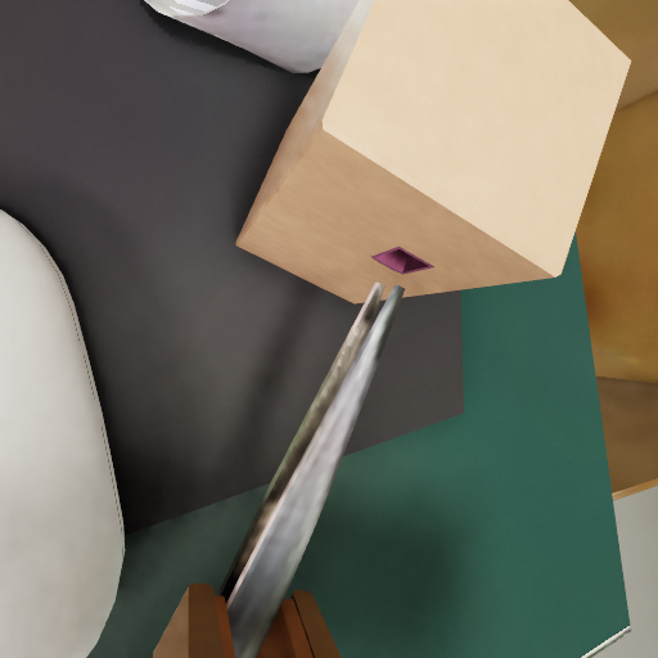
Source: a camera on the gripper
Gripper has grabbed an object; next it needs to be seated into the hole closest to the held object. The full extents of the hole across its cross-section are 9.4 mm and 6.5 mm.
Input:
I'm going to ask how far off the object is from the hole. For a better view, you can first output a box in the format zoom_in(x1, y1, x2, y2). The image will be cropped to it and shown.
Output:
zoom_in(280, 200, 550, 470)
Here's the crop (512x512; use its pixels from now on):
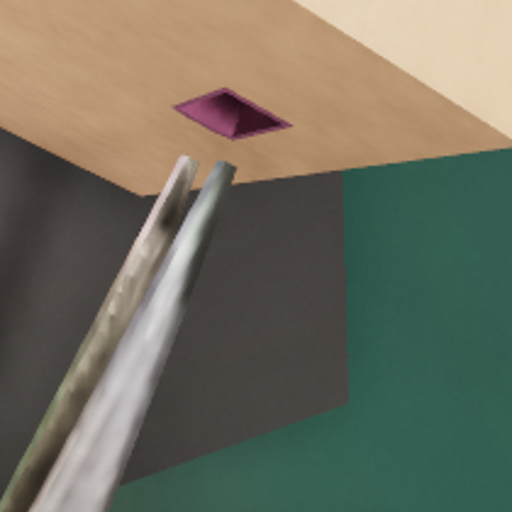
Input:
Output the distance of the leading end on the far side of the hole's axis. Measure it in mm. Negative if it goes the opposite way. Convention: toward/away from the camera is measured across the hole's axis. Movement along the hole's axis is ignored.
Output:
-1
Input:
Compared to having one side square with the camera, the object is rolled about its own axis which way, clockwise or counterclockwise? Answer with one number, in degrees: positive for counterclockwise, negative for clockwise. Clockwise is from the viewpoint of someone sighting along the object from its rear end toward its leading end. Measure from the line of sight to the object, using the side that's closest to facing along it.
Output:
-35
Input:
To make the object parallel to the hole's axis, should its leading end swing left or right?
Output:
left
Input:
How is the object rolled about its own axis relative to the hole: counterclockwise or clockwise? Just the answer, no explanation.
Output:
clockwise
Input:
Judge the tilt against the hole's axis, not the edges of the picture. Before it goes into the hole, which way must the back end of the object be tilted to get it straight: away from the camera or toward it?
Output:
The back end must be tilted 6° toward the camera.
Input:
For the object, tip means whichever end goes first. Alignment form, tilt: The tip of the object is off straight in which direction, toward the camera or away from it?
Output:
The tip is off straight by 6° toward the camera.
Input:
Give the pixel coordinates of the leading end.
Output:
[208, 160]
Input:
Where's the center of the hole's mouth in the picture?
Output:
[228, 116]
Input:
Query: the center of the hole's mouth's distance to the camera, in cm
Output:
7.7 cm
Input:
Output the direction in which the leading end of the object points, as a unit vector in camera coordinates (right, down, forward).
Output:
[0.41, -0.91, 0.02]
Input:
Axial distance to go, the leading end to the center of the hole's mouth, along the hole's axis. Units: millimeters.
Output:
5 mm
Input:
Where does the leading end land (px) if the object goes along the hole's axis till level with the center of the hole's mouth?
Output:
[226, 114]
